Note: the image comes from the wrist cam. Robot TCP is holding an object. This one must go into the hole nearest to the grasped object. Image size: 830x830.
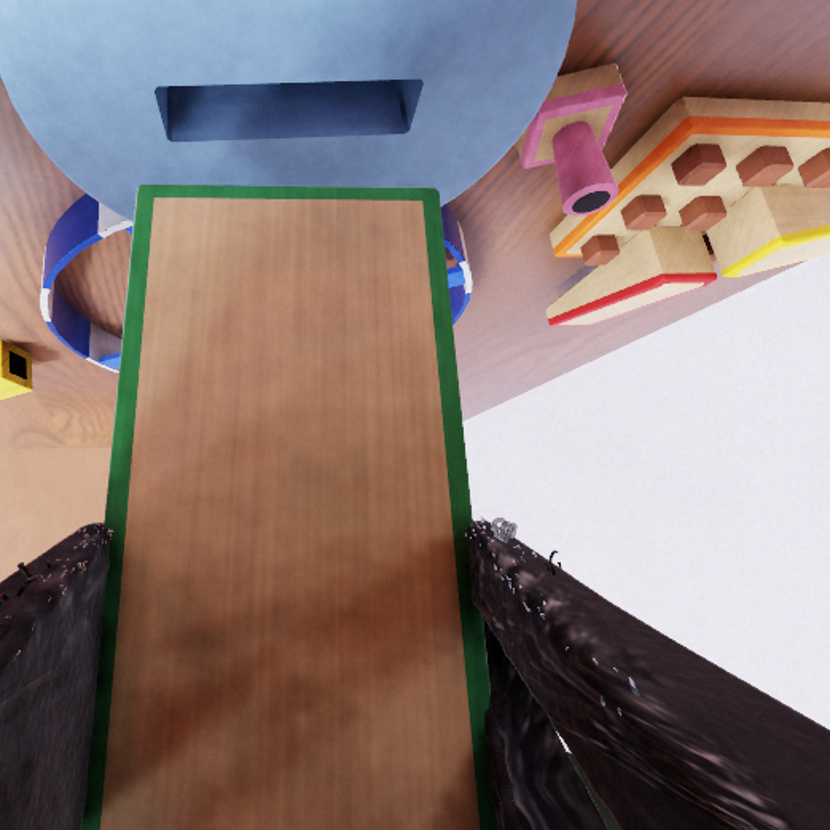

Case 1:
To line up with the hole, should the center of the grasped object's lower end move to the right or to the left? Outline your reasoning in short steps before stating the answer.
Leading end at [289, 206], hole at [290, 112]
Gap along the axis ≈ 33.3 mm
Pushed straight in, it lands at [279, 90]
Its miss has a component of 9.3 px to the left
Scale that way ≈ 4.02 px/mm
Offset = 9.3 / 4.02 = 2.3 mm
So: Right
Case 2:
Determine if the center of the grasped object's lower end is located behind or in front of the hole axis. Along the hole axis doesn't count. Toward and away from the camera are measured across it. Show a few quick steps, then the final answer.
Leading end at [289, 206], hole at [290, 112]
Gap along the axis ≈ 33.3 mm
Pushed straight in, it lands at [279, 90]
Its miss has a component of 22.4 px toward the viewer
Scale that way ≈ 3.3 px/mm
Offset = 22.4 / 3.3 = 6.8 mm
So: In front
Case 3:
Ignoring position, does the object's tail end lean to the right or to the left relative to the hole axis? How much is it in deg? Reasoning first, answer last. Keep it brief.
Leading end at [289, 206]
50 mm back along its center line: [289, 425]
If it were straight, that would be at [307, 423]
The difference has a component of 18.1 px to the left
At about 5.14 px/mm, that's 18.1 / 5.14 = 3.5 mm
Its tail end leans asin(3.5 / 50) = 4° that way, so its leading end points to the right
So: Left, 4°
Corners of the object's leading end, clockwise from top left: [135, 180], [440, 184], [421, 228], [153, 225]
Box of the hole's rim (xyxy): [152, 78, 425, 142]
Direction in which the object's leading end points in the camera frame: [-0.01, -0.95, 0.30]
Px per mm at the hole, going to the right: 3.9
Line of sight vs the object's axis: 54°
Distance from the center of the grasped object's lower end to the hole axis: 7.2 mm
